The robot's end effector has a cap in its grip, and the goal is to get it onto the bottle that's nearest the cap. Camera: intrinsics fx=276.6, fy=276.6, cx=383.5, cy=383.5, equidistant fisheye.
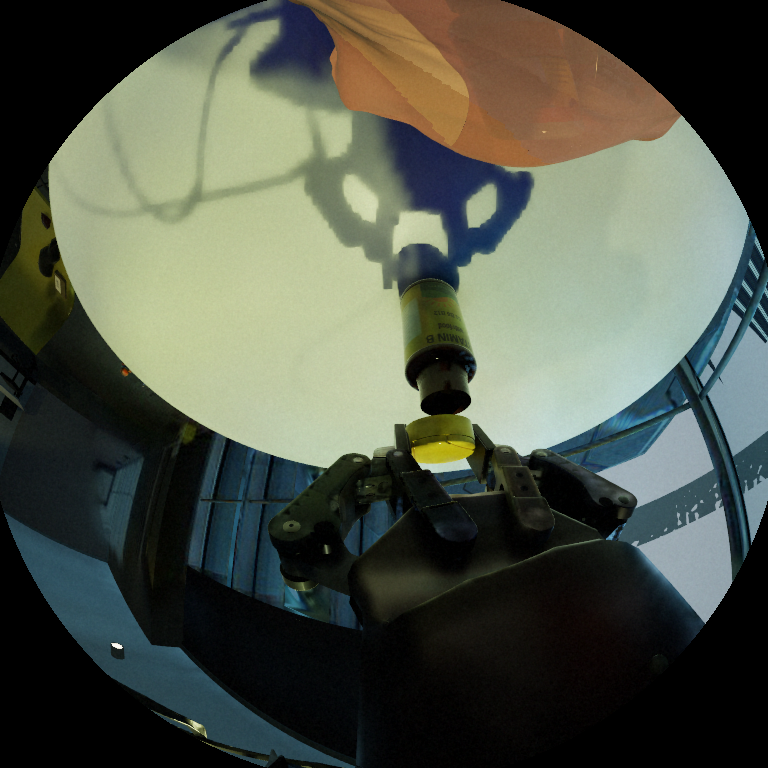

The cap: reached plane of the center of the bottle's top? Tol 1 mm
no
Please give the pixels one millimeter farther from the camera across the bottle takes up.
0.8
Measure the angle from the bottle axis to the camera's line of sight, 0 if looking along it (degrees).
59°
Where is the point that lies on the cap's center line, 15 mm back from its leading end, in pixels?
(440,452)
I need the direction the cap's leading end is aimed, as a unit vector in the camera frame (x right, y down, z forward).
[-0.01, -0.86, 0.51]
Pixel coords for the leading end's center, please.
(438,428)
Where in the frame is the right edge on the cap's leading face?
(471,424)
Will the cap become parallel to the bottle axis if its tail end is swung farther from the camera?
no
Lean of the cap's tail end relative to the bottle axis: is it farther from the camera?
yes
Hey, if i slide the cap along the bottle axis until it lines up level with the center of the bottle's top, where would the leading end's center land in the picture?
(435,404)
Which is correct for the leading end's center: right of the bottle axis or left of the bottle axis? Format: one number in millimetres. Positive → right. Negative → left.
-6.2
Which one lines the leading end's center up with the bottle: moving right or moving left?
right
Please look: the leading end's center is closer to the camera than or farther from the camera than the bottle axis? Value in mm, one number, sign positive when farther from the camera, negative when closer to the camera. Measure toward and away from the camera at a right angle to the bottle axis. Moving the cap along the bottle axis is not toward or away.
-1.8
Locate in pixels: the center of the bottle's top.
(445,404)
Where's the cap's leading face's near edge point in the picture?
(436,414)
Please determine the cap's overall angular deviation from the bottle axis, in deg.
5°
